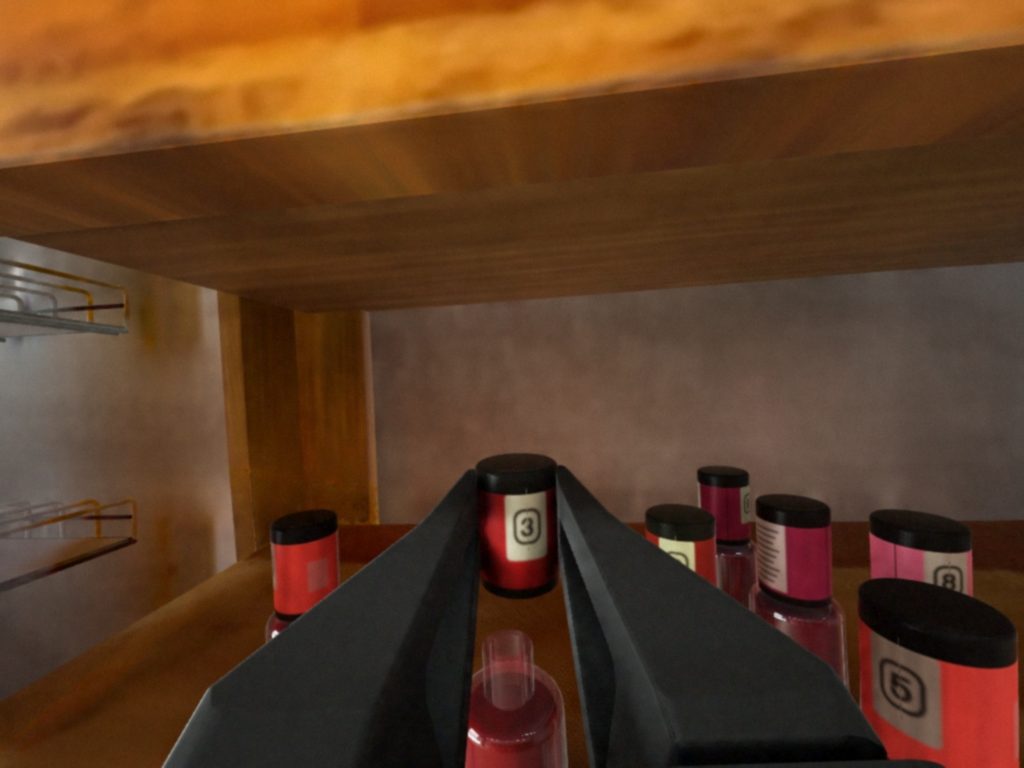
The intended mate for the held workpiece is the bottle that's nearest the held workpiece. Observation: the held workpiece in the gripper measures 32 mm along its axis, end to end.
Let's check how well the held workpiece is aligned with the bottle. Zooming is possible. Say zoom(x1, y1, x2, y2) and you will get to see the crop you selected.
zoom(360, 410, 700, 750)
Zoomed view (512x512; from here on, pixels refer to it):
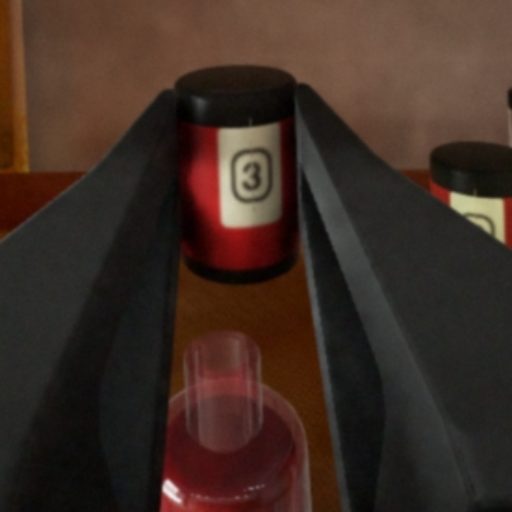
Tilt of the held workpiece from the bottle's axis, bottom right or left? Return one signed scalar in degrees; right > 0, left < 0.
0
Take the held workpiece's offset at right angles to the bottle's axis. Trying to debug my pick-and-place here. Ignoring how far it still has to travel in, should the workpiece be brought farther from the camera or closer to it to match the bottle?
Closer
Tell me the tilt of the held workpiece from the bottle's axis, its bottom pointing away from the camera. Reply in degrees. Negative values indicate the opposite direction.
3
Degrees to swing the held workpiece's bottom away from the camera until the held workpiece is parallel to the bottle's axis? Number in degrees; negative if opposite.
-3
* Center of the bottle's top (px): (221, 353)
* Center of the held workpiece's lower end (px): (241, 250)
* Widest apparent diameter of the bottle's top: 77 px
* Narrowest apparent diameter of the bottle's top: 50 px
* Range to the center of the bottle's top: 12.5 cm
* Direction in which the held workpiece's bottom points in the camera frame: [0.03, 1.00, 0.06]
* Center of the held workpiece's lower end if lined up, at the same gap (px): (218, 270)
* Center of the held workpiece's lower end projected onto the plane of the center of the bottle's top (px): (244, 328)
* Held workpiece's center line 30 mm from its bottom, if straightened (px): (234, 85)
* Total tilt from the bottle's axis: 3°
